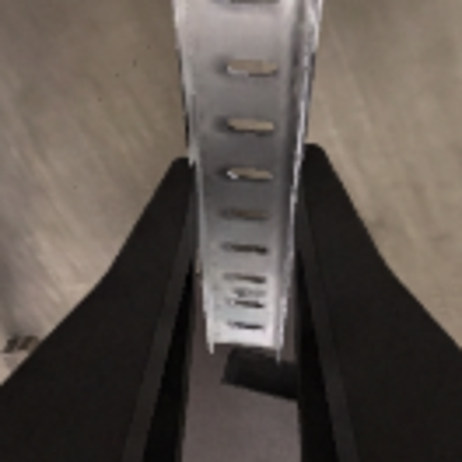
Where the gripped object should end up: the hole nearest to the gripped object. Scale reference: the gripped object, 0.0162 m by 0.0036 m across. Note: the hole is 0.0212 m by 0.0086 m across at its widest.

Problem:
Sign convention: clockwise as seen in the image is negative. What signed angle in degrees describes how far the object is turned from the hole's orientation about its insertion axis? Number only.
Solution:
8
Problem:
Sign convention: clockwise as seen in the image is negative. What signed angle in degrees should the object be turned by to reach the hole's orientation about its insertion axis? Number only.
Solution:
-8
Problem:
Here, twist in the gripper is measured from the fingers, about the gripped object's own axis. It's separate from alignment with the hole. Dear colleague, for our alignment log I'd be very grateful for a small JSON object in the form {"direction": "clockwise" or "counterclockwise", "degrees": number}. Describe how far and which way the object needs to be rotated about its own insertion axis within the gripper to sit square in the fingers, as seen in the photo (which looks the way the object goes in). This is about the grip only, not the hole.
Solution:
{"direction": "counterclockwise", "degrees": 5}
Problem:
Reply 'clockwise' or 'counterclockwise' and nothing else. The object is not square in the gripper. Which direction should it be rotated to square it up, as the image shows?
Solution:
counterclockwise
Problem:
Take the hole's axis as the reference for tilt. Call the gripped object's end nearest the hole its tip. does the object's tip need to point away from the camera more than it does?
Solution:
yes
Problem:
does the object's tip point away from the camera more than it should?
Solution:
no
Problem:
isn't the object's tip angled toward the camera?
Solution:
yes
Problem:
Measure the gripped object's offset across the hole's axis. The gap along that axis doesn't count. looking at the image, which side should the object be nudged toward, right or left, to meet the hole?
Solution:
right
